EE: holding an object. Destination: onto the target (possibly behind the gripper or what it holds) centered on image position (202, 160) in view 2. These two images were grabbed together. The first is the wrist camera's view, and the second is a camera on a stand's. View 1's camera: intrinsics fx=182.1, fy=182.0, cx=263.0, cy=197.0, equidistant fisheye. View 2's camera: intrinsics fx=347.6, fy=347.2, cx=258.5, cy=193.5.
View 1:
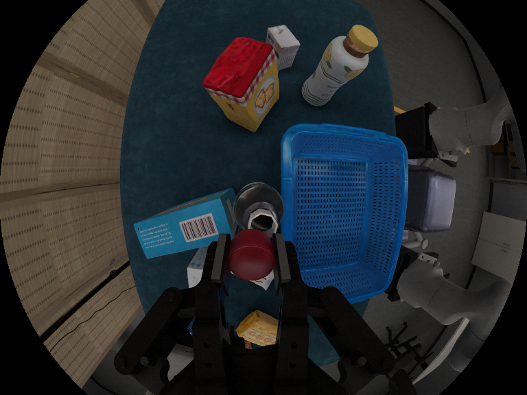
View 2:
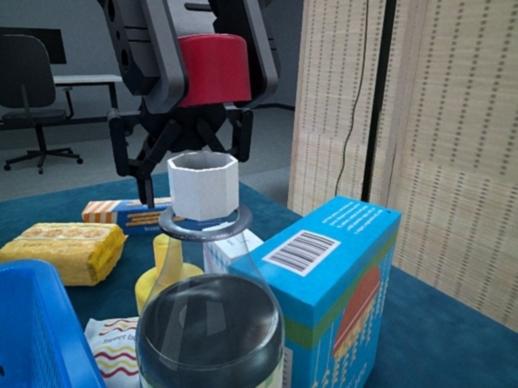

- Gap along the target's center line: 17.5 mm
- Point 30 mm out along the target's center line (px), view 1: (266, 240)

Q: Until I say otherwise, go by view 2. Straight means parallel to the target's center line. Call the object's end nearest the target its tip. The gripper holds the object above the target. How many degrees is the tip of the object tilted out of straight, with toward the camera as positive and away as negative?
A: +8°

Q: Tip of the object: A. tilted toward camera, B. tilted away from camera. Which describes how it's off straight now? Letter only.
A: A
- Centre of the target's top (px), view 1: (262, 227)
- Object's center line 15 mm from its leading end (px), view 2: (205, 59)

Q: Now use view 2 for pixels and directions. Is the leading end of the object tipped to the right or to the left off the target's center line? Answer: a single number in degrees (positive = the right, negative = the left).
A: +4

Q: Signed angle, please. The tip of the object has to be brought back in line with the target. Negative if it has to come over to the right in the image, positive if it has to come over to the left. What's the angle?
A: 4°
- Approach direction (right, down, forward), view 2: [-0.01, 0.93, 0.38]
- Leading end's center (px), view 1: (251, 247)
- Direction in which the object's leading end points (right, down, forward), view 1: [-0.06, -0.28, 0.96]
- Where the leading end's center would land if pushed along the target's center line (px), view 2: (212, 150)
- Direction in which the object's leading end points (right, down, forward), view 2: [0.09, 0.96, 0.25]
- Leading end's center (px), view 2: (210, 103)
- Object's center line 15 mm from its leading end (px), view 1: (251, 259)
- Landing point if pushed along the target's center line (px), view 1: (251, 238)

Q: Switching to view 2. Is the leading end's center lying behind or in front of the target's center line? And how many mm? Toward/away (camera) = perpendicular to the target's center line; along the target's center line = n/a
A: Behind, 13.0 mm

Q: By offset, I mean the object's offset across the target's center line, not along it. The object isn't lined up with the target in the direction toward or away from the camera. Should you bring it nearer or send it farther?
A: Nearer

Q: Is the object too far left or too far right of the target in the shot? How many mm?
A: Right, 3.8 mm

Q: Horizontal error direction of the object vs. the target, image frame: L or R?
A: R
